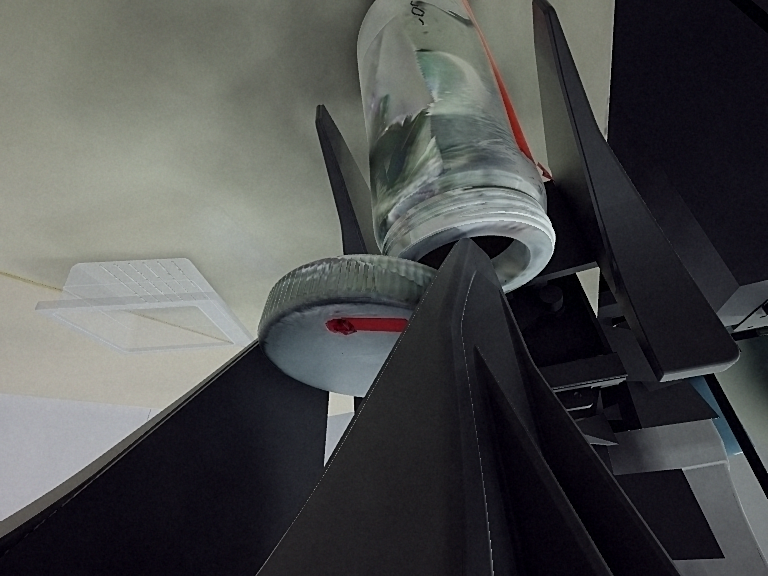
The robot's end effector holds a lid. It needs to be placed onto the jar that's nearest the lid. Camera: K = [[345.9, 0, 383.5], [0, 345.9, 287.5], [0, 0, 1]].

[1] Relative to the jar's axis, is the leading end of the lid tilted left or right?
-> right
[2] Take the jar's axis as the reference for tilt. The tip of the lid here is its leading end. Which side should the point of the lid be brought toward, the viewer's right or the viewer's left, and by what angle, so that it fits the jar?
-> The viewer's left, 7°
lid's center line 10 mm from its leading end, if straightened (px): (376, 361)
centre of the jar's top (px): (467, 272)
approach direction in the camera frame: [-0.09, -0.88, 0.47]
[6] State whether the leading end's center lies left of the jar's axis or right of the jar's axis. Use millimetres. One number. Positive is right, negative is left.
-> -26.5
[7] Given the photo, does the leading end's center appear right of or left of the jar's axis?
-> left
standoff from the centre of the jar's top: 12.8 mm
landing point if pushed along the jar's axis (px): (370, 279)
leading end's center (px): (373, 322)
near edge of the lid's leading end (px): (348, 251)
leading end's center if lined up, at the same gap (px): (478, 314)
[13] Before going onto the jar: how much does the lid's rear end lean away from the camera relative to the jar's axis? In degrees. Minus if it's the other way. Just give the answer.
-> -10
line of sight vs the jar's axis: 62°
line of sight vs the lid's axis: 59°
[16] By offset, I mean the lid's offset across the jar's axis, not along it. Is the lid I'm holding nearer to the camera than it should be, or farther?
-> It's nearer than it should be.
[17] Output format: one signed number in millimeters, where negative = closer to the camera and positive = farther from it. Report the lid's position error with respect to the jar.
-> -5.0
